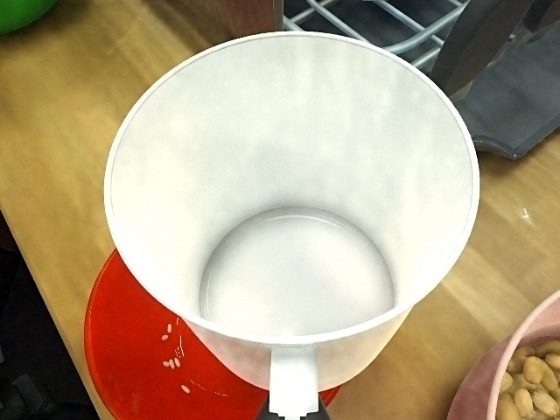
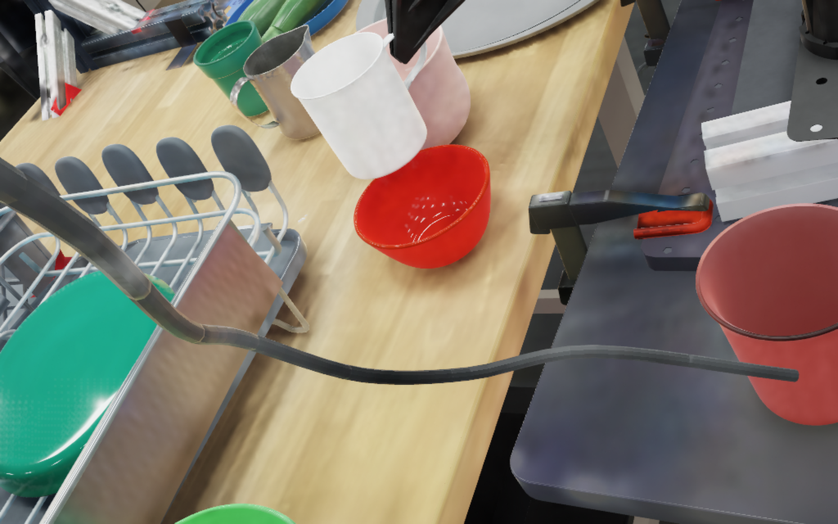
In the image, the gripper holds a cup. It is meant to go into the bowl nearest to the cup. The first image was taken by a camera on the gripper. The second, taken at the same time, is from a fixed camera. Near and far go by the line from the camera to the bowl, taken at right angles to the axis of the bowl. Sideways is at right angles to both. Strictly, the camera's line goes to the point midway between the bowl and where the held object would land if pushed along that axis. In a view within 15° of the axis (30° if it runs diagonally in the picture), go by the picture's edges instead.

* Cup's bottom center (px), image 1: [295, 292]
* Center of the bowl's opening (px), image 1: [221, 308]
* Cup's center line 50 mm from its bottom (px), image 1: [292, 226]
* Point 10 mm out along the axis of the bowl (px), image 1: [216, 301]
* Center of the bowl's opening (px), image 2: [420, 193]
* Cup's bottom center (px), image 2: [388, 150]
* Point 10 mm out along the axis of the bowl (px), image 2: [414, 184]
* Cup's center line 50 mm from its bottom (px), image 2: [356, 98]
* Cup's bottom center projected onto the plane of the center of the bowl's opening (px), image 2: [403, 177]
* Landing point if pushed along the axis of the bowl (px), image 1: [298, 315]
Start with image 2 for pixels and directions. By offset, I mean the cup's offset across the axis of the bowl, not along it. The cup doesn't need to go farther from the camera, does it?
No, it doesn't.
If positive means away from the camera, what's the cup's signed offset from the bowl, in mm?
+31.1 mm
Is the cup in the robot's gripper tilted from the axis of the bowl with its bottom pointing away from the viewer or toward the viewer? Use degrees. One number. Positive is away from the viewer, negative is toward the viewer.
-1
